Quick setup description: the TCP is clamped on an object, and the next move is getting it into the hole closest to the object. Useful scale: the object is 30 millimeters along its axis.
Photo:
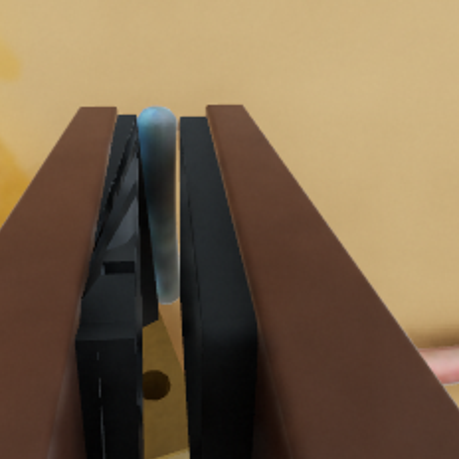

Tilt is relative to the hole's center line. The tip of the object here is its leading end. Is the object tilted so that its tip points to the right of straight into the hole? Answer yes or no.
yes
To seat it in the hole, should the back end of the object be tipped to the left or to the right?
right
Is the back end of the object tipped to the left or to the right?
left
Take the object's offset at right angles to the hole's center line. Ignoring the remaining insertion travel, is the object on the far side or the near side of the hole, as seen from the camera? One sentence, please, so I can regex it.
It is on the near side.
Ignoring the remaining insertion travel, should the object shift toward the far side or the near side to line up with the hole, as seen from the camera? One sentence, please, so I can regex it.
It should shift toward the far side.
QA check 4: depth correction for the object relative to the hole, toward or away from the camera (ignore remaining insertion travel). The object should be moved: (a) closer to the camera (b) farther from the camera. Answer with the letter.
b
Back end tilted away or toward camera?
away
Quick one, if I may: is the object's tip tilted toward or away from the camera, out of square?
Toward
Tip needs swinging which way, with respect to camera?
Away from the camera.
